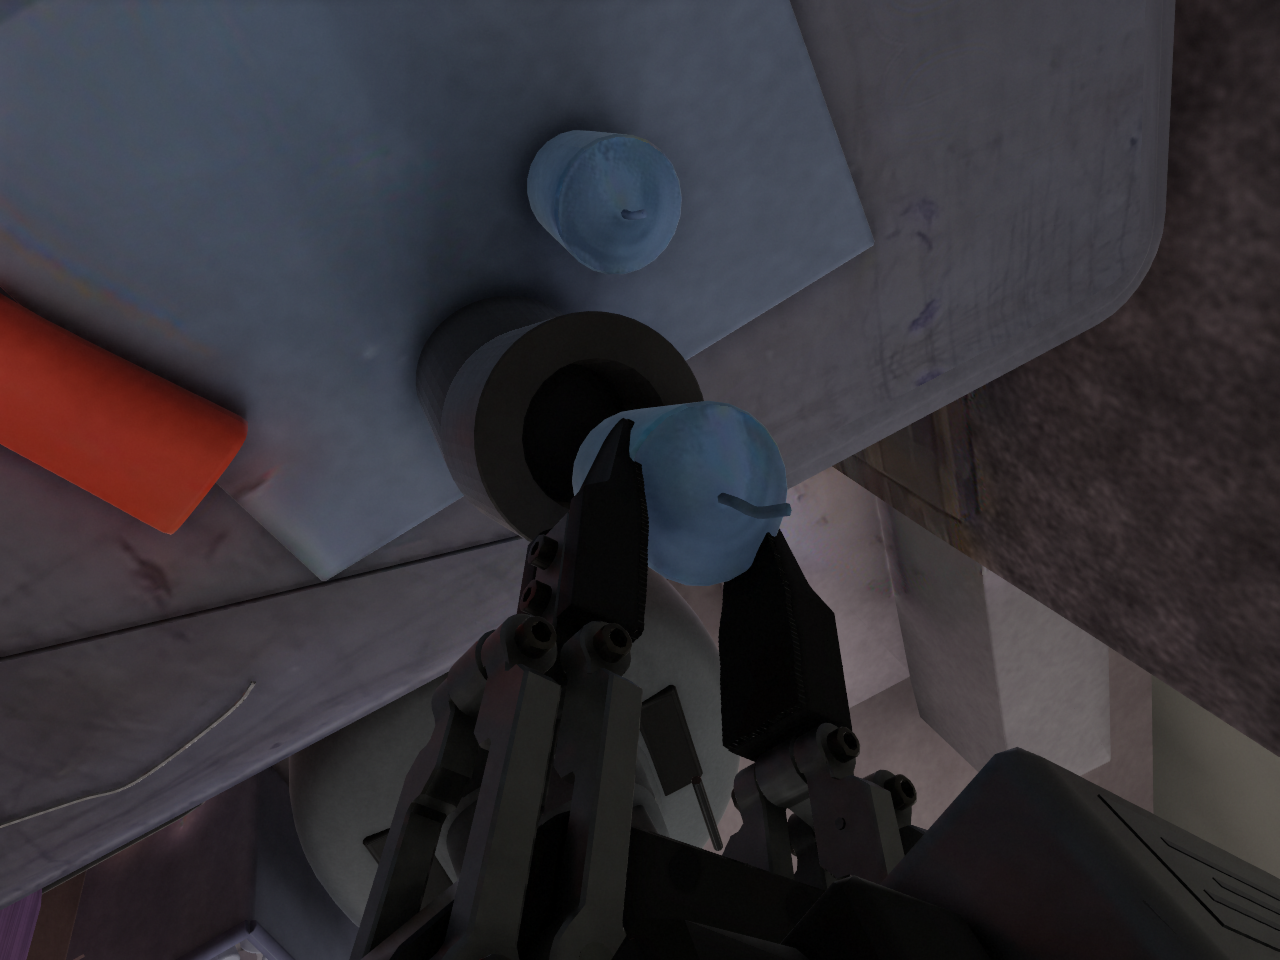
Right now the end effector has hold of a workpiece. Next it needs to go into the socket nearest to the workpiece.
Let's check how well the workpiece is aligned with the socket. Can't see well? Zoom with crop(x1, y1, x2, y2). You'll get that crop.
crop(500, 280, 910, 690)
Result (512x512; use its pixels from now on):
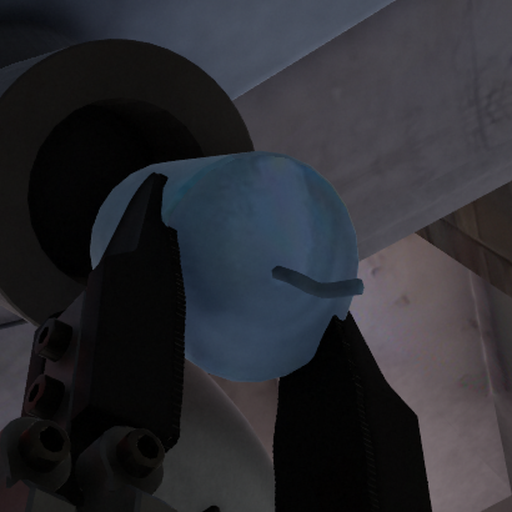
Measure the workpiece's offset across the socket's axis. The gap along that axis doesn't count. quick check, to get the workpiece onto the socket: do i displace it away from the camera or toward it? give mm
toward the camera, 9.7 mm
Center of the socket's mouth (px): [123, 196]
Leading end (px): [167, 246]
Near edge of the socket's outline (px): [28, 178]
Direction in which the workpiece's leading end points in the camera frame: [-0.39, -0.09, 0.92]
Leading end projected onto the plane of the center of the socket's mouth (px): [160, 244]
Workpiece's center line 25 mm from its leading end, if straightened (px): [220, 258]
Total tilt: 0°
